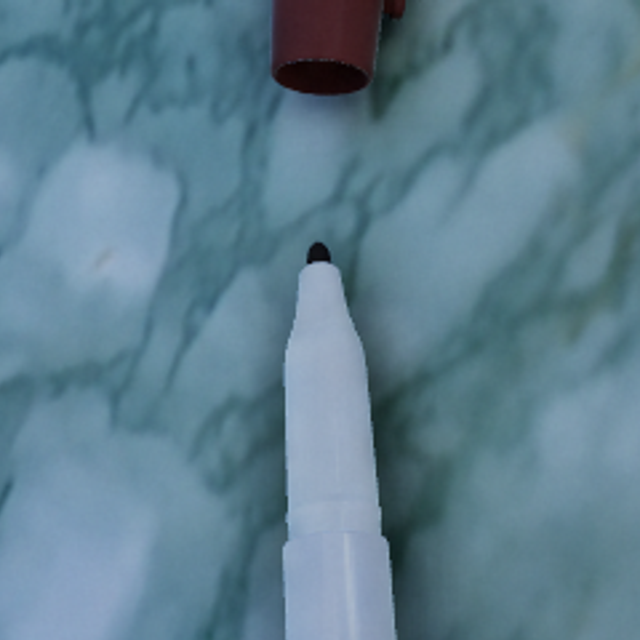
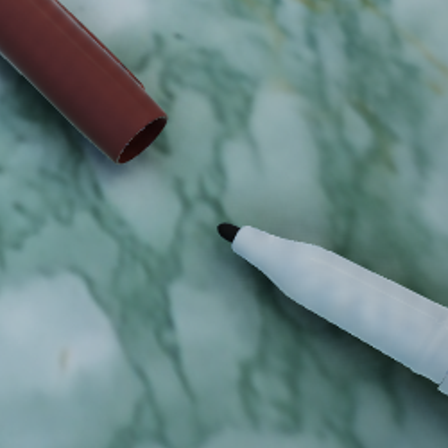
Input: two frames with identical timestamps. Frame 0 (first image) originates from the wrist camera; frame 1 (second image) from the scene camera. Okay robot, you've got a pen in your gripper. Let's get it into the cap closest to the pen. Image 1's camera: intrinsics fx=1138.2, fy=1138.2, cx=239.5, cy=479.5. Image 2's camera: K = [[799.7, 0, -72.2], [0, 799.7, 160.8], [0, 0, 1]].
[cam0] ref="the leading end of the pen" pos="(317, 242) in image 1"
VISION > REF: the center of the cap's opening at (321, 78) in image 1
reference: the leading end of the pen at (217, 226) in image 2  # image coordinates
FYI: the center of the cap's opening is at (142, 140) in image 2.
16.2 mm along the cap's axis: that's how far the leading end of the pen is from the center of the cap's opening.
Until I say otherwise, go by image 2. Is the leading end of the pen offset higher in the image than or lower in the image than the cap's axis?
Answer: lower
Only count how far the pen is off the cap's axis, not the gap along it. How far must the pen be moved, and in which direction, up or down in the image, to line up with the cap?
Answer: 1.2 mm up
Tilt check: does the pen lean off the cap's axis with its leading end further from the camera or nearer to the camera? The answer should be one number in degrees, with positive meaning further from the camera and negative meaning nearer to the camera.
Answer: 9
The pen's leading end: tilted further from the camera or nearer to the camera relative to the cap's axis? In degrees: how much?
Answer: further, 9°
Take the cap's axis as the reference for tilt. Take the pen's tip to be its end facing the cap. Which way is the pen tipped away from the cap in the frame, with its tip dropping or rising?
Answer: dropping
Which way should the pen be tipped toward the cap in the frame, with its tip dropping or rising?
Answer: rising
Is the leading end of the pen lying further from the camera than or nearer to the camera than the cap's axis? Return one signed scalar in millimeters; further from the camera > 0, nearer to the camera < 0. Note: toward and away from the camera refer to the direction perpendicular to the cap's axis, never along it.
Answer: 2.6
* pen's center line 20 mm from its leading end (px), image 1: (328, 420)
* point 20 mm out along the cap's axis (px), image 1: (306, 272)
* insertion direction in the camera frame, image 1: [0.08, -1.00, 0.01]
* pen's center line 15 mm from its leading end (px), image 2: (318, 279)
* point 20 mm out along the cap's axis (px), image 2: (242, 238)
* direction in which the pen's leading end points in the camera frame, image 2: [-0.69, -0.43, 0.57]
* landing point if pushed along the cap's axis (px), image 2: (139, 149)
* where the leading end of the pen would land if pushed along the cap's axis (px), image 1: (329, 88)
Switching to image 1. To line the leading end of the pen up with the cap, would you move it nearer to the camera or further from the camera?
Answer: nearer
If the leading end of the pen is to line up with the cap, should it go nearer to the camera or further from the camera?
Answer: nearer
